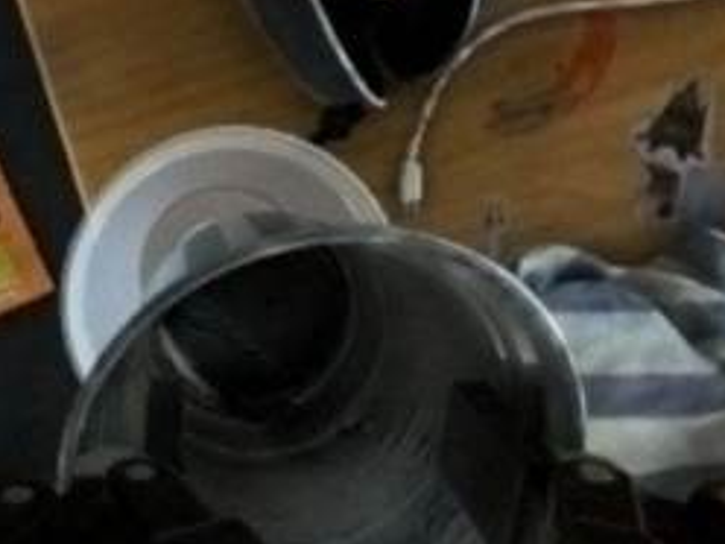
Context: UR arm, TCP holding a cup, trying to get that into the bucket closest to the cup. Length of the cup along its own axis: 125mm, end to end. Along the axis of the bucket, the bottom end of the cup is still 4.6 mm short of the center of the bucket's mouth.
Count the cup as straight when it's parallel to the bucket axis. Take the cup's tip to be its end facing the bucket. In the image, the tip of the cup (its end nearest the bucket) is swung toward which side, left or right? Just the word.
left
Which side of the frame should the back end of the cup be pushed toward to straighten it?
Left
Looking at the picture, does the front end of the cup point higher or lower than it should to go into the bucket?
higher
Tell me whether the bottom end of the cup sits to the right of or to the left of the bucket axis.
Right
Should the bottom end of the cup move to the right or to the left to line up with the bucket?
Left
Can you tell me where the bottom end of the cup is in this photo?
[249, 310]
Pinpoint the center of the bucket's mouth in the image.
[230, 310]
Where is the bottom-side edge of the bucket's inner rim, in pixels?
[227, 464]
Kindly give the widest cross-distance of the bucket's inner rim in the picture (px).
331 px
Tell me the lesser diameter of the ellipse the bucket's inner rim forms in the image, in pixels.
321 px
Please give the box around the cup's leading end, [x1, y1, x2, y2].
[153, 212, 345, 398]
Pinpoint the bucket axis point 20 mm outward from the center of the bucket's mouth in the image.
[232, 318]
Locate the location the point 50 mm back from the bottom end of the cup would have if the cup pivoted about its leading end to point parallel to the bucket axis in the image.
[259, 334]
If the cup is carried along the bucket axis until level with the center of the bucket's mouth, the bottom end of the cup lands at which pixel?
[248, 308]
